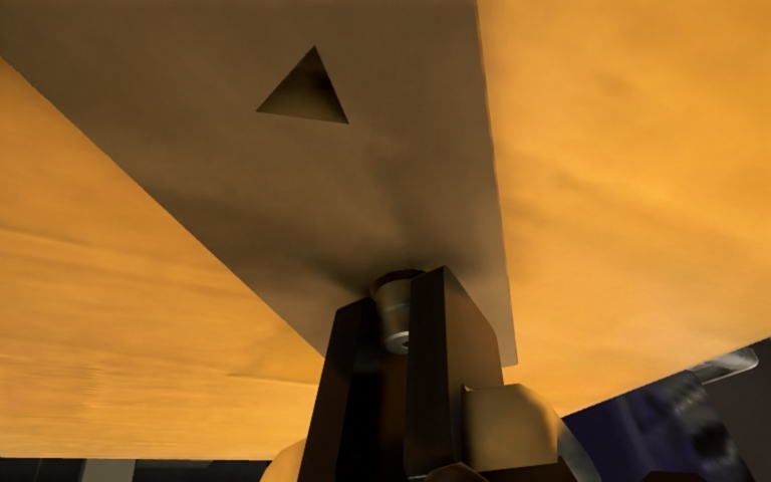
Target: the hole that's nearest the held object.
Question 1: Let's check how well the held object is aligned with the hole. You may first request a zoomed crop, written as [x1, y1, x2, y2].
[350, 200, 510, 360]
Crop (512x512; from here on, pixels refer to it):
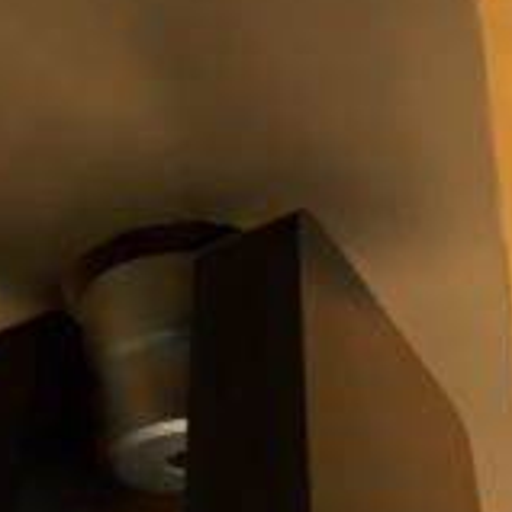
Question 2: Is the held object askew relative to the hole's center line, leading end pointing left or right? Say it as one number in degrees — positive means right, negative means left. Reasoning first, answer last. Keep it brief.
Leading end at (167, 295)
10 mm back along its center line: (186, 446)
If it were straight, that would be at (189, 447)
The difference has a component of 2.3 px left
At about 17.59 px/mm, that's 2.3 / 17.59 = 0.1 mm
Its tail end leans asin(0.1 / 10) = 1° that way, so its leading end points right
Final answer: 1
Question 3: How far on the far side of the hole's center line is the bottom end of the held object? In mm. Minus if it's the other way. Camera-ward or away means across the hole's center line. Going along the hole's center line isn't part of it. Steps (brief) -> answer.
Leading end at (167, 295), hole at (169, 278)
Gap along the axis ≈ 3.9 mm
Pushed straight in, it lands at (159, 240)
Its miss has a component of 39.7 px closer to the camera
Scale that way ≈ 7.91 px/mm
Offset = 39.7 / 7.91 = 5.0 mm
Final answer: -5.0
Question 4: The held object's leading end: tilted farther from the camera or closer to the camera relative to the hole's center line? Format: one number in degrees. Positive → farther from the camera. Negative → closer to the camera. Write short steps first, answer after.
If it were straight, the held object would be seen about 61° from end-on
It's seen about 60° from end-on
Its tail end leans 61 - 60 = 1° closer to the camera, so its leading end points farther from the camera
Final answer: 1
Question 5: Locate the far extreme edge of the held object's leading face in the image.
(173, 336)
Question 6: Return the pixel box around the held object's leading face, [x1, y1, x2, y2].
[80, 249, 253, 337]
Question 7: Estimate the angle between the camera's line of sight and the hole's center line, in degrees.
60°
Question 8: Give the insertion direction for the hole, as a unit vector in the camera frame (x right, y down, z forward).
[-0.11, -0.81, 0.58]
